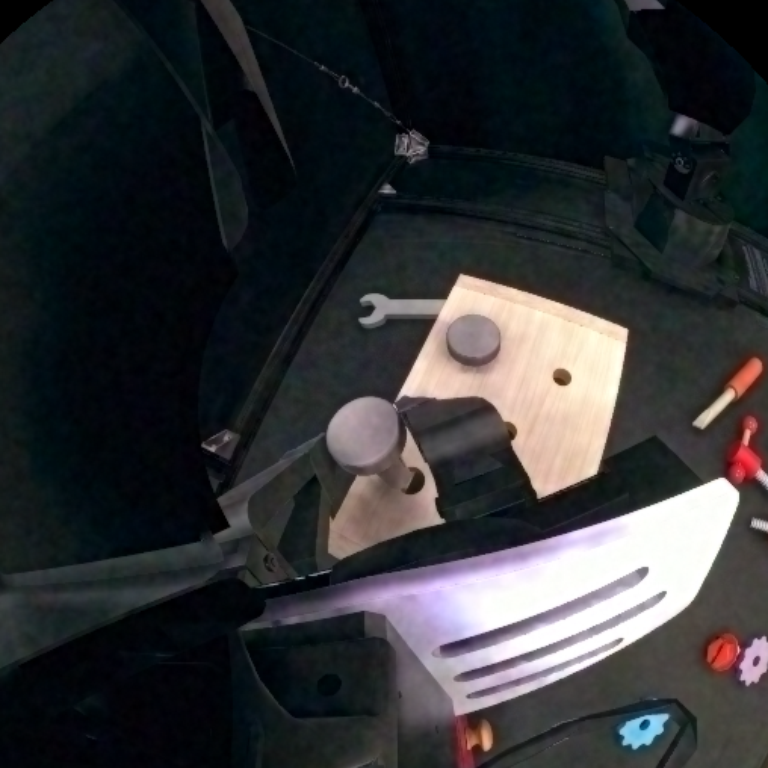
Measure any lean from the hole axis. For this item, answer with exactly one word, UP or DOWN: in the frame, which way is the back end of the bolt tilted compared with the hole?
UP
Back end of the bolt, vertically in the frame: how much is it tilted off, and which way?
8°, up
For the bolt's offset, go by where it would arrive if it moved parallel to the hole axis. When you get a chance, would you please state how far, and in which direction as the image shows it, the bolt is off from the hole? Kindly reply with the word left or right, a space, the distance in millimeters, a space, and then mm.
left 6.0 mm
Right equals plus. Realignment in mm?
6.0 mm
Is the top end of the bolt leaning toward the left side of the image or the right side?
Left side
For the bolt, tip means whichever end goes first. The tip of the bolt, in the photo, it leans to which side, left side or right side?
right
